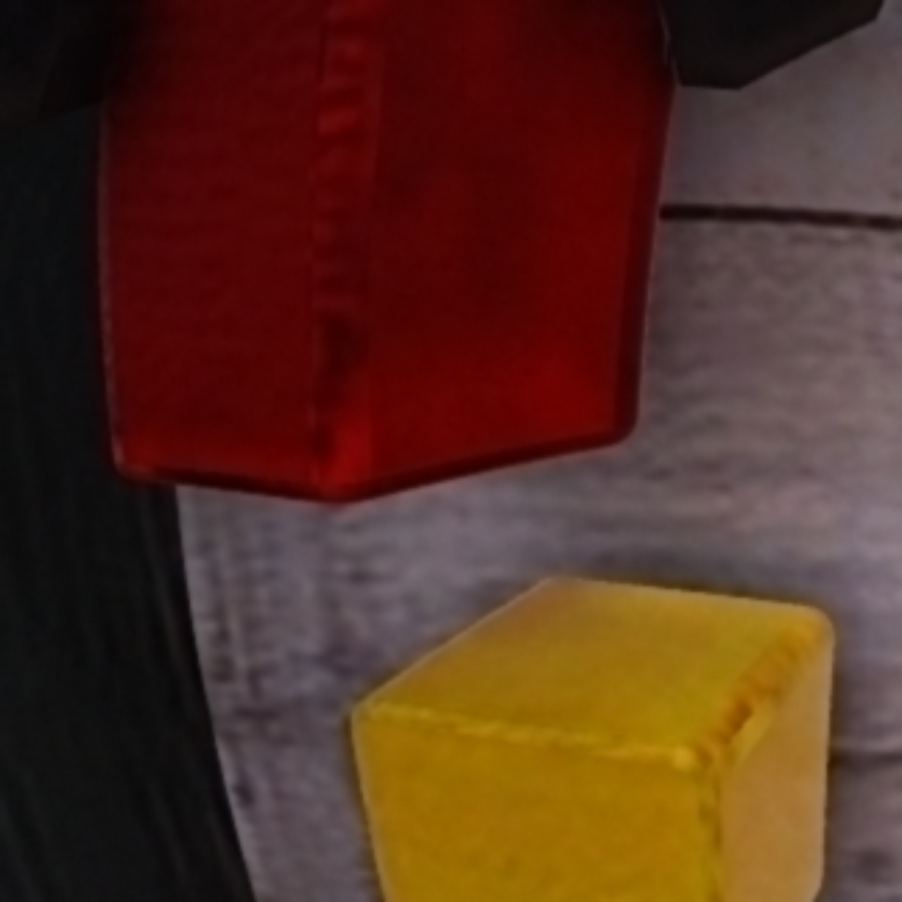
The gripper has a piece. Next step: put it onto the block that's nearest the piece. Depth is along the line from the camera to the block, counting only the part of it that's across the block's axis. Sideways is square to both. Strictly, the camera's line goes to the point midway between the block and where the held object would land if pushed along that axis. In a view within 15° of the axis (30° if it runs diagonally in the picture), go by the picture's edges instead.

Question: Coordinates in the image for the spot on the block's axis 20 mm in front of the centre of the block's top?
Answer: (609, 375)
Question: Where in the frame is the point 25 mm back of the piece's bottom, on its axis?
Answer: (405, 71)
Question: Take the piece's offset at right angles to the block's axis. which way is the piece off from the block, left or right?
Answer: left
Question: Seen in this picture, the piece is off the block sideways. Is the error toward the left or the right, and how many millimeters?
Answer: Toward the left, 16.2 mm
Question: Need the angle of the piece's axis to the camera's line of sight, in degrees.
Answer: 75.4 degrees
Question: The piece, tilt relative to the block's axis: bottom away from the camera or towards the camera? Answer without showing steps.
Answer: away
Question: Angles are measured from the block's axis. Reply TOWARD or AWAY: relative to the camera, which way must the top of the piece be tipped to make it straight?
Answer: AWAY
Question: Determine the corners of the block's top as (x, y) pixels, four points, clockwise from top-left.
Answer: (347, 699), (540, 572), (833, 606), (715, 756)
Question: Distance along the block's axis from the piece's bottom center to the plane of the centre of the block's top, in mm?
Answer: 17.3 mm
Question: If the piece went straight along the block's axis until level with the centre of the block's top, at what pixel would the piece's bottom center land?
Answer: (403, 632)
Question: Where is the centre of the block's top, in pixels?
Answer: (608, 644)
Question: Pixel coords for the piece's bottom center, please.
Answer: (389, 412)
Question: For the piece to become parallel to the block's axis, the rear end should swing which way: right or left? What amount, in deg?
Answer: left, 0.5 degrees
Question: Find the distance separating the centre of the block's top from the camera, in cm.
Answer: 8.1 cm
